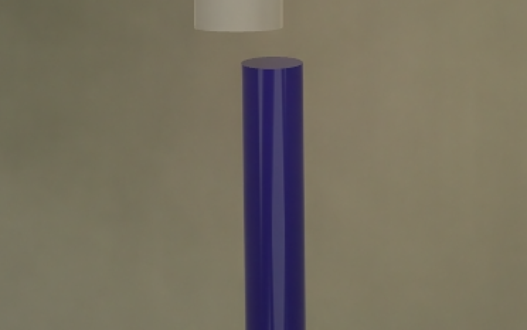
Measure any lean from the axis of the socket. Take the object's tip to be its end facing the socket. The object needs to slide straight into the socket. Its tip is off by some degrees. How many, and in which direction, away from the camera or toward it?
4 degrees, toward the camera.

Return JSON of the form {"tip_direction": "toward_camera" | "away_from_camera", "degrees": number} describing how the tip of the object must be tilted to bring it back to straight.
{"tip_direction": "away_from_camera", "degrees": 4}

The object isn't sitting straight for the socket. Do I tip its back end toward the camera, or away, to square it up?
Toward

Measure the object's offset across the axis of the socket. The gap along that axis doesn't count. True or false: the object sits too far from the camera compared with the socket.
True

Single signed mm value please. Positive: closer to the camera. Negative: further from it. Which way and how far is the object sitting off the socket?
-2.8

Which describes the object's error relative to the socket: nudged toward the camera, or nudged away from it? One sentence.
It's nudged away from the camera.

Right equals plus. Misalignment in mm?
3.2 mm
